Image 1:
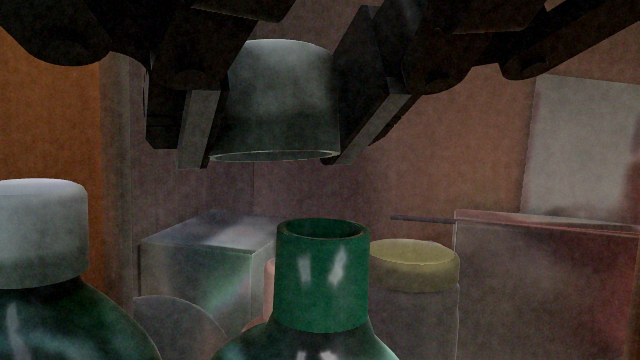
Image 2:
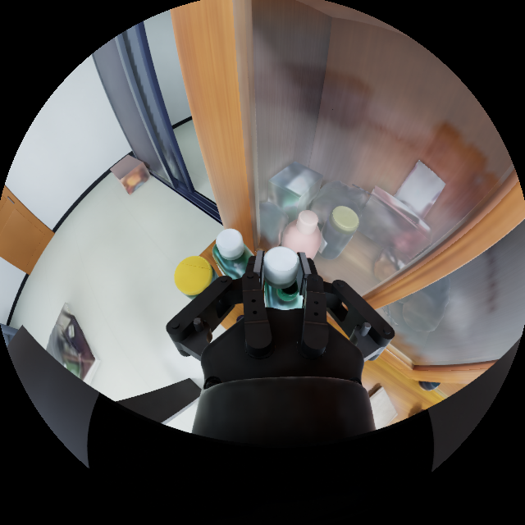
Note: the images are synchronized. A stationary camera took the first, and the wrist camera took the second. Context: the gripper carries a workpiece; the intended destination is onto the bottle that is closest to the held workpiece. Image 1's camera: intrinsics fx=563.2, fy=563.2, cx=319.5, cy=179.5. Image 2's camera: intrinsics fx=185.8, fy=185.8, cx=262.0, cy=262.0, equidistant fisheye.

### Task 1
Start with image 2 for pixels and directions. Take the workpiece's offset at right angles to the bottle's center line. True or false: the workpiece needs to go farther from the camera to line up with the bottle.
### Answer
False

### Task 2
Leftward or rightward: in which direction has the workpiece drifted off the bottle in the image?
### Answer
Leftward

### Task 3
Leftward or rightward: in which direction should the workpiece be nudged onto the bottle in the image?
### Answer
Rightward

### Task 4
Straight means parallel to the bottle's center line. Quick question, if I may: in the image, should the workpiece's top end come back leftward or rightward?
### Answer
It should come back 4° rightward.

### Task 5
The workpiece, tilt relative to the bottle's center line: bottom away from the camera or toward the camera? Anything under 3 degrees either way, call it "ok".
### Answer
Toward

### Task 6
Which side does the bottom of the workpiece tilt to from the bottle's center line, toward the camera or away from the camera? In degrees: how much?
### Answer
12 degrees toward
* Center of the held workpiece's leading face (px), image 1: (273, 156)
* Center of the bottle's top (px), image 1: (323, 228)
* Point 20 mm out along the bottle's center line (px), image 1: (326, 143)
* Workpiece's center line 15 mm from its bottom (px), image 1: (271, 92)
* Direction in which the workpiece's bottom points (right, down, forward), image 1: [0.04, 1.00, -0.04]
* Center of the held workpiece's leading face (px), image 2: (279, 274)
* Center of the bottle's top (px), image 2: (289, 285)
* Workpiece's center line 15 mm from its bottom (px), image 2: (281, 264)
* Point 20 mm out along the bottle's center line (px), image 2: (292, 278)
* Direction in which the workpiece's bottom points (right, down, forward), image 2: [0.00, 0.60, 0.80]
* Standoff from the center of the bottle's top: 16 mm
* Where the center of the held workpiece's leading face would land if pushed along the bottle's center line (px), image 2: (278, 280)
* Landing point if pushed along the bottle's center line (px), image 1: (272, 225)

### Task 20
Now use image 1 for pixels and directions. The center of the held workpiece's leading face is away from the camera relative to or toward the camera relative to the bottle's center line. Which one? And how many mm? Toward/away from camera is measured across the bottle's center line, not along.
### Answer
1 mm away
